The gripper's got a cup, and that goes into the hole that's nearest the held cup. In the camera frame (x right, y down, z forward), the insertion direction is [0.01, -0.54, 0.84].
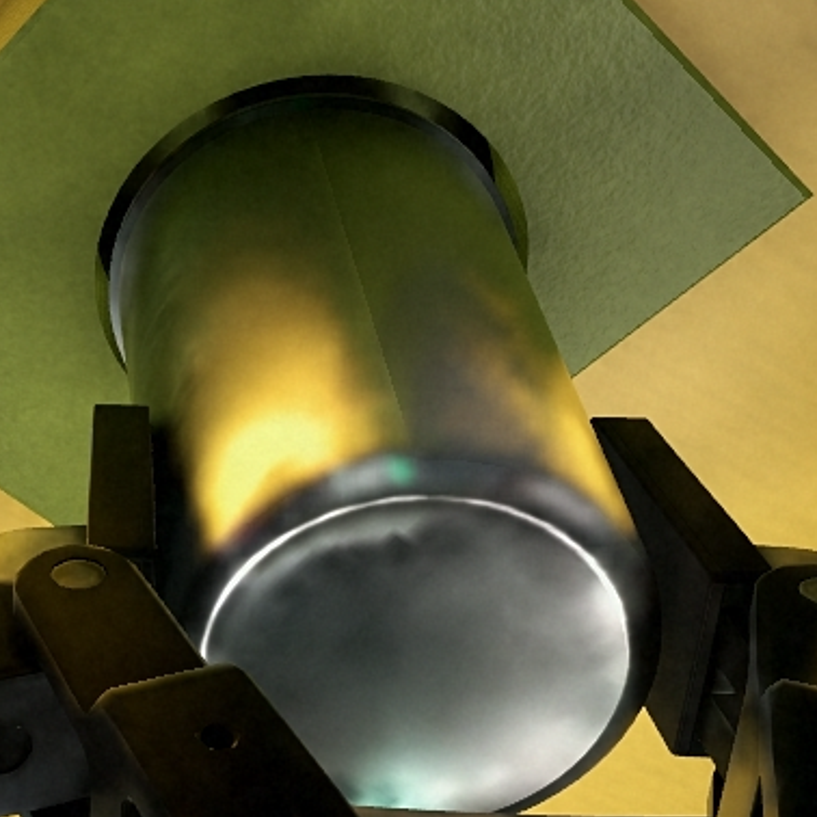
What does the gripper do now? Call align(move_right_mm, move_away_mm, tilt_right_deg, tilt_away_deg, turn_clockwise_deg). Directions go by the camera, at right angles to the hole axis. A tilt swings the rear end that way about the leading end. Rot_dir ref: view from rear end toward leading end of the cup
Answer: align(0.2, 0.2, 0, 5, 0)
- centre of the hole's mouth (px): (309,278)
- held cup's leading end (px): (311,289)
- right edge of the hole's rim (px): (527,221)
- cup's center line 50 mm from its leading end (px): (355,455)
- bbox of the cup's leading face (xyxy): [109, 93, 516, 459]
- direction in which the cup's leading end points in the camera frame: [0.03, -0.46, 0.89]
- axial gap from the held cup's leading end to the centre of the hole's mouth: 4 mm
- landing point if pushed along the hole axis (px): (308,278)
